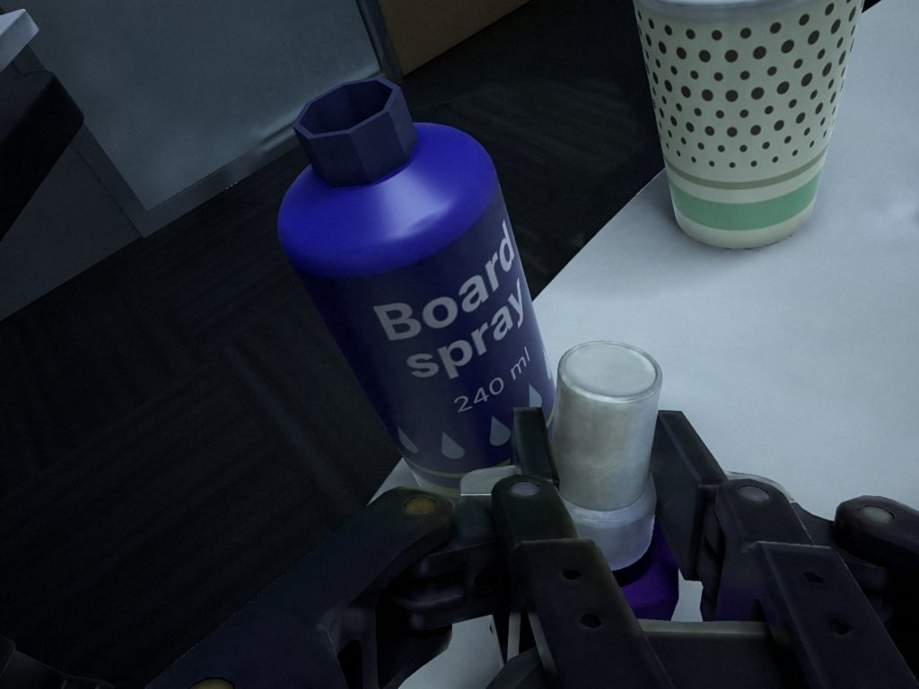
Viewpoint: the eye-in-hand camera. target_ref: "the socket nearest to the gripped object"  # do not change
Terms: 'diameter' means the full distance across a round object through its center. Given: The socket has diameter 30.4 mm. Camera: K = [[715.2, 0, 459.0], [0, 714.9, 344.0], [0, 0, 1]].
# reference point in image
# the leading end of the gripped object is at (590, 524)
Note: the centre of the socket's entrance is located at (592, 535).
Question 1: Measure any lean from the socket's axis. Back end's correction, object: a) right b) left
a

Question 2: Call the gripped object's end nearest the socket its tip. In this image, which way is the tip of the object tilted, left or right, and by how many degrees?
Right, 4 degrees

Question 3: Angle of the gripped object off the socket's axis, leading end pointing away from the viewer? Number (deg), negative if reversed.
0

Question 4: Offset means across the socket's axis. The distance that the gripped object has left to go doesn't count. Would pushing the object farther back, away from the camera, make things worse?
Yes

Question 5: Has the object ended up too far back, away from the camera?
Yes
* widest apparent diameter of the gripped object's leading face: 122 px
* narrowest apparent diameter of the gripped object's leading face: 88 px
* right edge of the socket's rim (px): (655, 553)
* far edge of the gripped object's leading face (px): (600, 483)
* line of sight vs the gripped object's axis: 43°
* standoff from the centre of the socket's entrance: 2 mm
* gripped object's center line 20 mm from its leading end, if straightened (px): (604, 465)
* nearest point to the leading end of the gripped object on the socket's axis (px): (593, 529)
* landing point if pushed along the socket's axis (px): (589, 530)
